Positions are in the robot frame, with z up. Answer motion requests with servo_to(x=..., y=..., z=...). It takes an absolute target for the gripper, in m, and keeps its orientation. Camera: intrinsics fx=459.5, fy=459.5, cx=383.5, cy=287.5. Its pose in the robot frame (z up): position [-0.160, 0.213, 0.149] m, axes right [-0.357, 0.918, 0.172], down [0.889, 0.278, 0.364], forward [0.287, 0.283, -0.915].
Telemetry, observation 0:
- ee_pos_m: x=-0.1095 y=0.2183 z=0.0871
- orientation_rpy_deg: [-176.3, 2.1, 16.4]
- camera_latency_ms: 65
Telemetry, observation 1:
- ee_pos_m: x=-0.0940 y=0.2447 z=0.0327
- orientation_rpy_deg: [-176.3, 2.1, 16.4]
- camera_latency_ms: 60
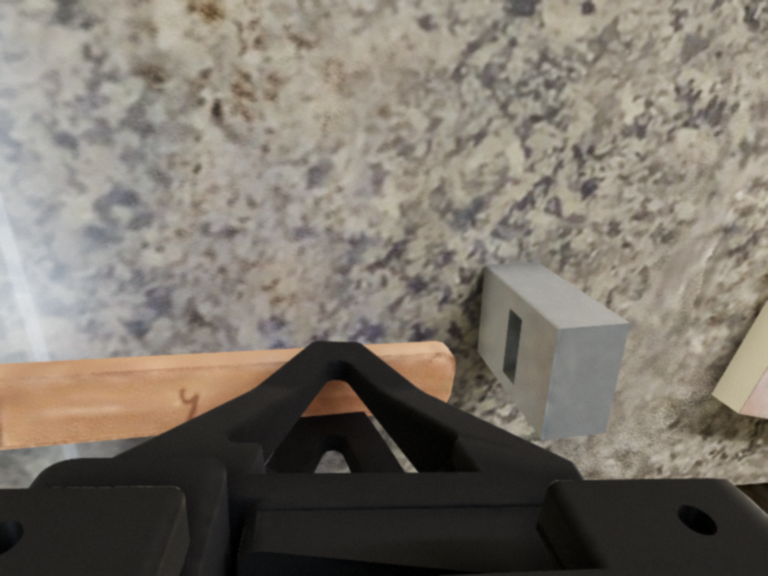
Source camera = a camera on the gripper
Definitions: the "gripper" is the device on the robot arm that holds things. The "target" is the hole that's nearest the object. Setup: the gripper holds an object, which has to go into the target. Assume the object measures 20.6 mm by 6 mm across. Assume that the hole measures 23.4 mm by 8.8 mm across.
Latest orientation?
[-176.3, 2.1, 16.4]

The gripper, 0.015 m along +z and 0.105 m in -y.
servo_to(x=-0.0940, y=0.1397, z=0.0477)

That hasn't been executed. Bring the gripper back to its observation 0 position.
servo_to(x=-0.1095, y=0.2183, z=0.0871)
